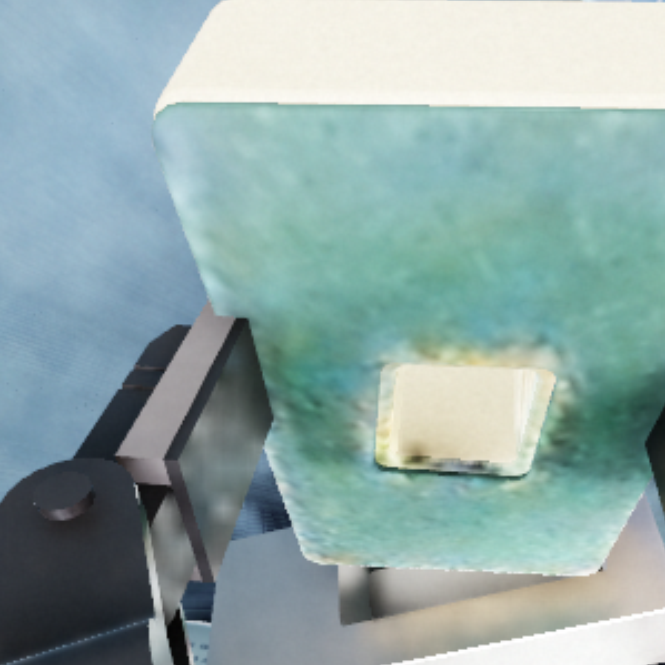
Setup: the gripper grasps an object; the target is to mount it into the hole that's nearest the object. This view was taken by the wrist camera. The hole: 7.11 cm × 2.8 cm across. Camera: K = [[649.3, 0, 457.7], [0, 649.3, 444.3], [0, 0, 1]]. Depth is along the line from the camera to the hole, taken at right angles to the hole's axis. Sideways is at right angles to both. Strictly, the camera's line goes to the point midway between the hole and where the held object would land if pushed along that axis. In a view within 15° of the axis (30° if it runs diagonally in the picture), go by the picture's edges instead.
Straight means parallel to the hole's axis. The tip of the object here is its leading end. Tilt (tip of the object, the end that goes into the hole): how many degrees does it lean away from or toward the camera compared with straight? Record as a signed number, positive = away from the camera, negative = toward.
6.9°
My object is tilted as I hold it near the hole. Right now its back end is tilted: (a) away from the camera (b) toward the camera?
b
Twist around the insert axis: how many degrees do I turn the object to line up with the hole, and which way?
8.8°, counterclockwise
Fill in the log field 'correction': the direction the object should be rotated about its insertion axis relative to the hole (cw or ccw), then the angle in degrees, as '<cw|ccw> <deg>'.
ccw 8.8
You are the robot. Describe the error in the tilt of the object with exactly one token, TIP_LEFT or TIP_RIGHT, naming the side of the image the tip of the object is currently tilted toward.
TIP_LEFT
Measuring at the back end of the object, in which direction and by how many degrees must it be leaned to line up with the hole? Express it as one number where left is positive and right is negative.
+14.4°
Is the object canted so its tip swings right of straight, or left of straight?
Left
